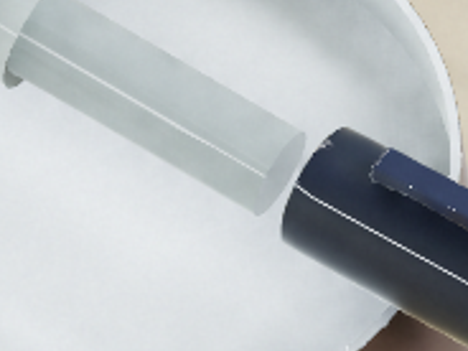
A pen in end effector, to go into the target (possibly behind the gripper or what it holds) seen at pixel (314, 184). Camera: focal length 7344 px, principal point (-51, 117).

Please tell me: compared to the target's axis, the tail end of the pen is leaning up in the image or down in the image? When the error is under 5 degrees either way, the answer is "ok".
ok

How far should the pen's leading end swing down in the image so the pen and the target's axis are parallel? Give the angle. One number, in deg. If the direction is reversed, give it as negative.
-2

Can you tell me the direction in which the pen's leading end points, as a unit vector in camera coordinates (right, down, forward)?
[0.83, 0.49, -0.28]

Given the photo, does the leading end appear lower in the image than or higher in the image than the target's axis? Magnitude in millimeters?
0.7 mm lower

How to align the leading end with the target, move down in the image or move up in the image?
up

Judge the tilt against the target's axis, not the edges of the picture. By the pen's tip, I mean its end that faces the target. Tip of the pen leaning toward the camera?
No

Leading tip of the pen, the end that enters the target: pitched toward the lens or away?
Away

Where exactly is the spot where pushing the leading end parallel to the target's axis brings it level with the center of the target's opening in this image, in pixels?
(307, 189)

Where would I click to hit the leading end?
(280, 174)

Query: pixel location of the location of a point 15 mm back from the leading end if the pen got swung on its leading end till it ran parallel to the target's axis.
(143, 99)

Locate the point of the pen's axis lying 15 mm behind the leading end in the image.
(143, 94)

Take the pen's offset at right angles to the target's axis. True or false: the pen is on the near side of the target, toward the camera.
True

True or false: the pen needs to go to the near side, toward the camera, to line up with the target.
False
